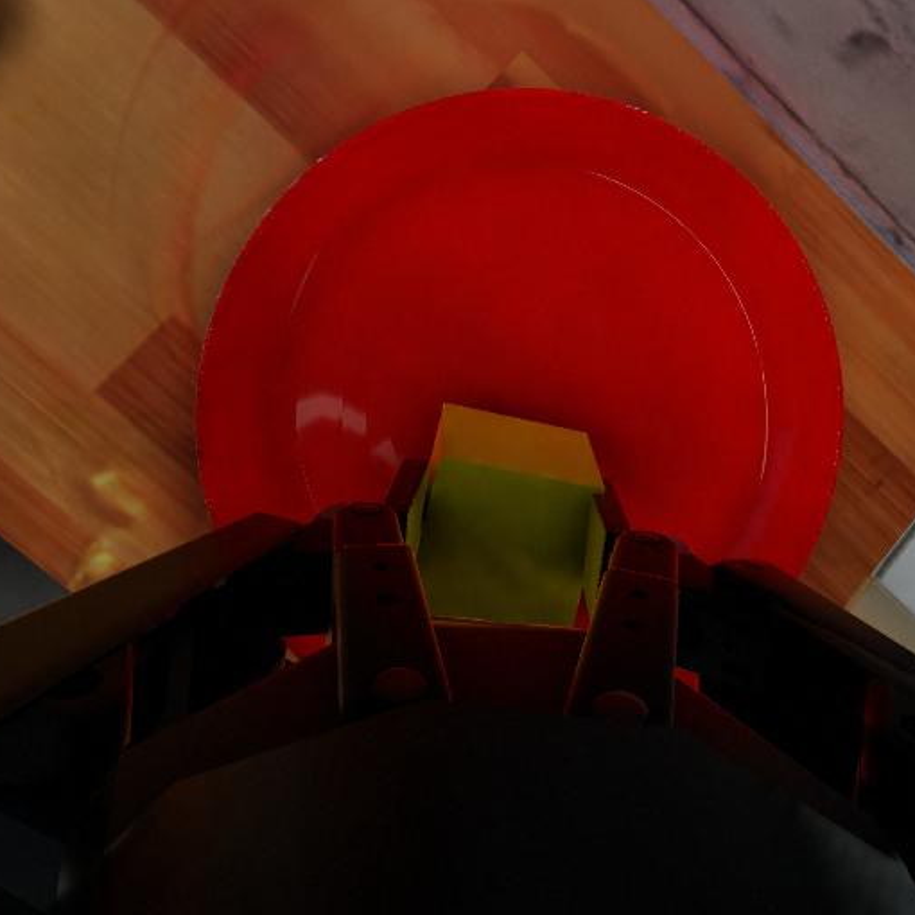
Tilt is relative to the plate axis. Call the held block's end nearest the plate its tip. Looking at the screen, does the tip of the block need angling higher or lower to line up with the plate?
Lower

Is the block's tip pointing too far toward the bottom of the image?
No

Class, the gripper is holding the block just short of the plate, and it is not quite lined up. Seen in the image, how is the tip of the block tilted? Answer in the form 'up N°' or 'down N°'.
up 3°

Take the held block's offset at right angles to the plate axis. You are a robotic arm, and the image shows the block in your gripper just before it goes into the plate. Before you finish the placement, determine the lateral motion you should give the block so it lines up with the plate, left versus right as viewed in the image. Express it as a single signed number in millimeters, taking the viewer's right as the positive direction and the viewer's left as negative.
+12 mm

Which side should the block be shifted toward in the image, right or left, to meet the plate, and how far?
Right, 12 mm

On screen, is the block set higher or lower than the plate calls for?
lower

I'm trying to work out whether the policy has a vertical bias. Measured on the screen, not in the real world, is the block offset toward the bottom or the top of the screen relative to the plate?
Bottom

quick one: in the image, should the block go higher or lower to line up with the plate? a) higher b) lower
a

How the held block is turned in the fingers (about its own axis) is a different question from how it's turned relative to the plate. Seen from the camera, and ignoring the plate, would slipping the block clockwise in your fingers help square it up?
No
